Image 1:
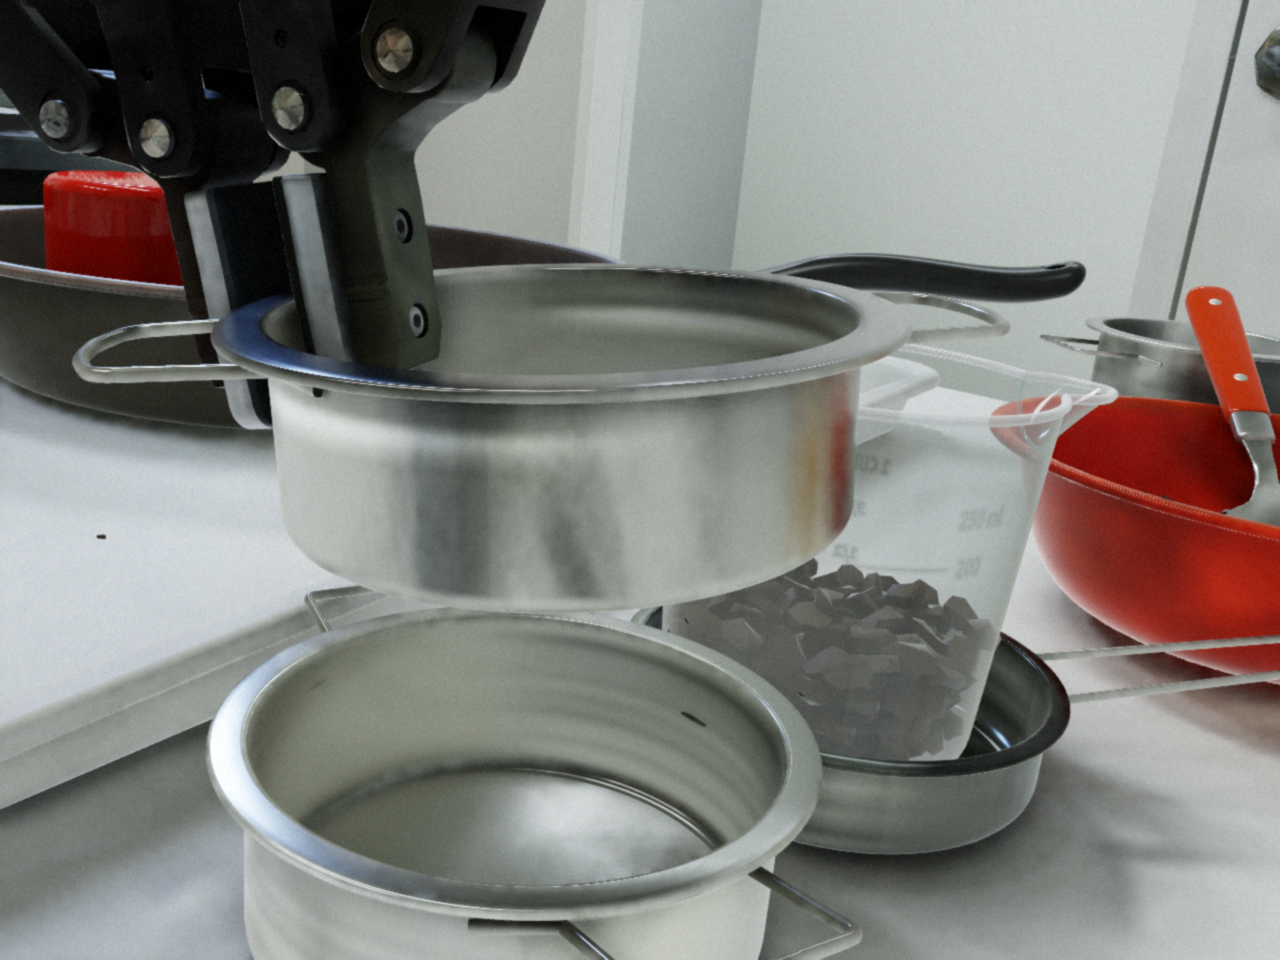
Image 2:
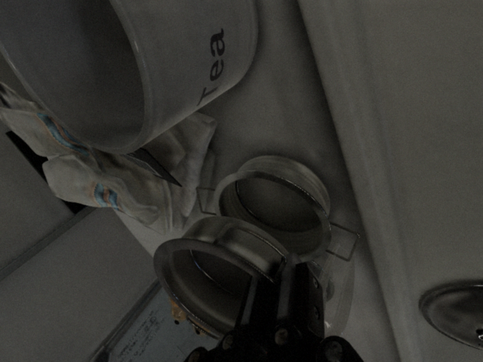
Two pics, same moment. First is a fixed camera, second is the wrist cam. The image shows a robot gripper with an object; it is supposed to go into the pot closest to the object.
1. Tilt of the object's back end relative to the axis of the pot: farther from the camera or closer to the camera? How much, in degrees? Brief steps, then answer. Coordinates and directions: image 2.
If it were straight, the object would be seen about 63° from end-on
It's seen about 57° from end-on
Its back end leans 63 - 57 = 6° closer to the camera, so its leading end points farther from the camera
So: 6 degrees closer

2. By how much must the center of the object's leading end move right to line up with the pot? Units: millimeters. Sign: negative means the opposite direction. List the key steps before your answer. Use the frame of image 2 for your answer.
Leading end at (240, 262), pot at (266, 222)
Gap along the axis ≈ 38.9 mm
Pushed straight in, it lands at (260, 223)
Its miss has a component of 4.9 px left
Scale that way ≈ 1.26 px/mm
Offset = 4.9 / 1.26 = 3.9 mm
So: 3.9

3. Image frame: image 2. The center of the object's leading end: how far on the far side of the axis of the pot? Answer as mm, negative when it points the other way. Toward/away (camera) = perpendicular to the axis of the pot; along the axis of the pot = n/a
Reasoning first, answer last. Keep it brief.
Image 2: leading end at (240, 262), pot at (266, 222)
Image 1: leading end at (571, 504), pot at (523, 721)
Let g be the gap along the axis, d the offset away from image 2's camera, and s the offset to the right in image 2
s ≈ -3.9 mm
In image 2 it looks 33.0 mm out along the axis: 0.78 g + 0.62 d + 0.01 s = 33.0
In image 1 it looks 4.8 mm across the axis (right is positive): 0.98 d - 0.22 s = 4.8
Solving: g = 39.2 mm, d = 4.0 mm
So: 4.0

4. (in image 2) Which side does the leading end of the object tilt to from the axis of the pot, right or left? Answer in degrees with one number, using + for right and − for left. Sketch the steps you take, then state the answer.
Leading end at (240, 262)
30 mm back along its center line: (219, 301)
If it were straight, that would be at (218, 303)
The difference has a component of 0.1 px right
At about 1.68 px/mm, that's 0.1 / 1.68 = 0.1 mm
Its back end leans asin(0.1 / 30) = 0° that way
So: 0

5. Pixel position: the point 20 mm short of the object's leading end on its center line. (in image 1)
(568, 377)

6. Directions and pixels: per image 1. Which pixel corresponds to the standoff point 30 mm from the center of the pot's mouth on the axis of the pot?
(536, 550)

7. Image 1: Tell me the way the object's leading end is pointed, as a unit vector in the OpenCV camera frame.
[0.00, 0.95, 0.31]

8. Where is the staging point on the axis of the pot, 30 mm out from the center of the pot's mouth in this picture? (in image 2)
(251, 252)

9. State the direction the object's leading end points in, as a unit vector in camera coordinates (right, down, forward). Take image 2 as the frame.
[0.40, -0.51, 0.76]

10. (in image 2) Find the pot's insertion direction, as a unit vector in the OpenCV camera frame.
[0.43, -0.58, 0.69]

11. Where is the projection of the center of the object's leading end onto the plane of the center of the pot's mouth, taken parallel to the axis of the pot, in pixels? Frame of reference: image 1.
(552, 731)
